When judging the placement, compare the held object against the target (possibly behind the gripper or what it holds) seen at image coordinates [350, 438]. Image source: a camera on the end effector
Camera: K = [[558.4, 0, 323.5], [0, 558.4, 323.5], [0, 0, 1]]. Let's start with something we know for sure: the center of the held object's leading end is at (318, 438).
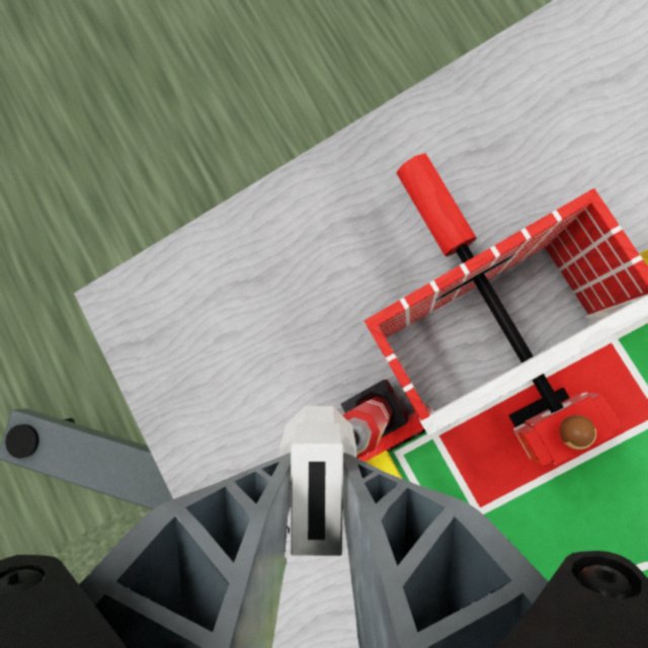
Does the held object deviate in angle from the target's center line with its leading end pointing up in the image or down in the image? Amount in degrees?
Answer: 10° up
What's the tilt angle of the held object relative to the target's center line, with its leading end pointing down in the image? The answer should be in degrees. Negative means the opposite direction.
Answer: -10
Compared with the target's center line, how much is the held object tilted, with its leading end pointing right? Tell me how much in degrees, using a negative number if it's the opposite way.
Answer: -9
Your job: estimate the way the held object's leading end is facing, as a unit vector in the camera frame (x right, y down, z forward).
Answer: [0.00, -0.08, 1.00]
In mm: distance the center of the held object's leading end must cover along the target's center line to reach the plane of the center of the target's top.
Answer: Can't tell exactly when looking along the axis: roughly 0 to 10 mm. A side view would settle it.
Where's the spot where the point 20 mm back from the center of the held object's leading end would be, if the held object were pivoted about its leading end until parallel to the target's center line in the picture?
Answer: (303, 449)
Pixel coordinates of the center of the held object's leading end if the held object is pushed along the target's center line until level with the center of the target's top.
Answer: (320, 437)
